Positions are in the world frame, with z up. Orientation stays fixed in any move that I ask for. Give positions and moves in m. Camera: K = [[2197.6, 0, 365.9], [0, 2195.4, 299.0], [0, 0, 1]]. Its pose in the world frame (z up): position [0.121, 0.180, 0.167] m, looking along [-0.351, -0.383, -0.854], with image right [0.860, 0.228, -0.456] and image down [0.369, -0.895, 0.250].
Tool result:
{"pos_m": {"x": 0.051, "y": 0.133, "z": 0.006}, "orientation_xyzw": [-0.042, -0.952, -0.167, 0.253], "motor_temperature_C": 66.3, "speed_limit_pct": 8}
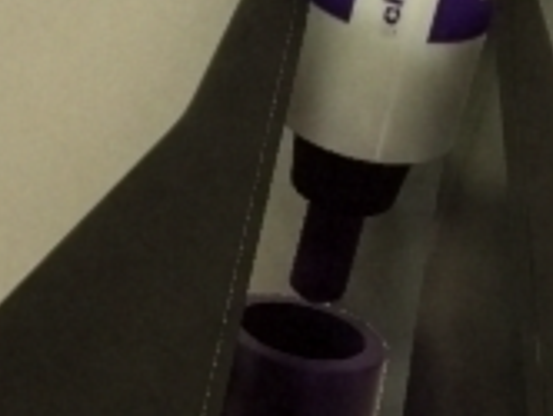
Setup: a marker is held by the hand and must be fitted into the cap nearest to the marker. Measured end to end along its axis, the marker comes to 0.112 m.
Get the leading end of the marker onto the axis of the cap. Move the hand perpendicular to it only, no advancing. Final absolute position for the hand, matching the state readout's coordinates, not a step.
{"x": 0.052, "y": 0.133, "z": 0.009}
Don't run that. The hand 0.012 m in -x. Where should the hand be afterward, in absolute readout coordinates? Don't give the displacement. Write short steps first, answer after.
Now at {"x": 0.051, "y": 0.133, "z": 0.006}
Move by {"x": -0.012, "y": 0.000, "z": 0.000}
x: 0.051 - 0.012 = 0.039
y: 0.133 + 0.000 = 0.133
z: 0.006 + 0.000 = 0.006
Answer: {"x": 0.039, "y": 0.133, "z": 0.006}
